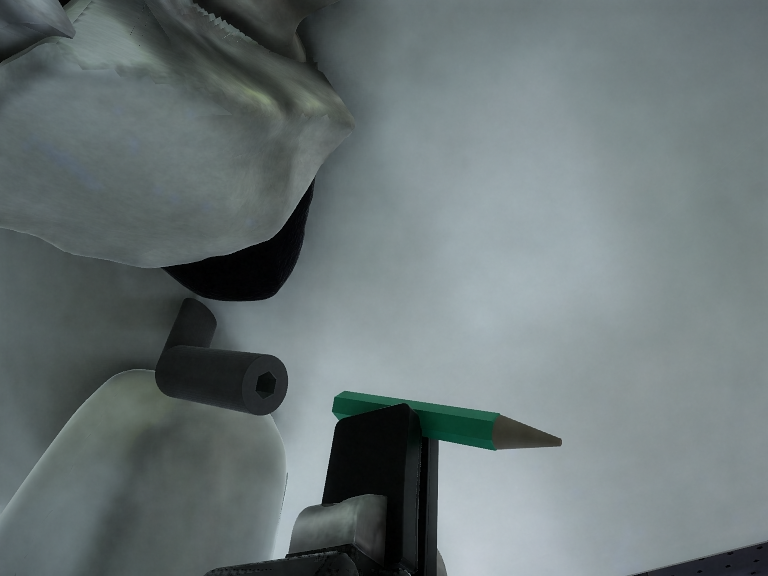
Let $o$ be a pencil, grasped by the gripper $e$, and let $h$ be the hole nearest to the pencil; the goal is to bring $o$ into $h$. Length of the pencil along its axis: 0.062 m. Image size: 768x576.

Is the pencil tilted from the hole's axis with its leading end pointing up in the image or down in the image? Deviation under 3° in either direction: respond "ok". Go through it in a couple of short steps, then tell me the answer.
Leading end at (340, 405)
50 mm back along its center line: (507, 433)
If it were straight, that would be at (507, 434)
The difference has a component of 0.6 px up in the image
At about 4.58 px/mm, that's 0.6 / 4.58 = 0.1 mm
Its back end leans asin(0.1 / 50) = 0° that way
=> ok
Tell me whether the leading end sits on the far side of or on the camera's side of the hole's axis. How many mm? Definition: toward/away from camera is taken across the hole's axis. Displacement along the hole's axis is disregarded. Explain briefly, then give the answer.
Leading end at (340, 405), hole at (266, 385)
Gap along the axis ≈ 34.8 mm
Pushed straight in, it lands at (258, 391)
Its miss has a component of 5.7 px towards the camera
Scale that way ≈ 2.37 px/mm
Offset = 5.7 / 2.37 = 2.4 mm
=> 2.4 mm to the camera's side
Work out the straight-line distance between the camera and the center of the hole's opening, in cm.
17.9 cm
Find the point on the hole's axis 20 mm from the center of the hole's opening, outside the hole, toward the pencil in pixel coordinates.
(310, 392)
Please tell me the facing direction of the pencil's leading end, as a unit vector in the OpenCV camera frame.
[-0.80, 0.01, 0.60]
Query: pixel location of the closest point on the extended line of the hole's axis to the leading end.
(347, 398)
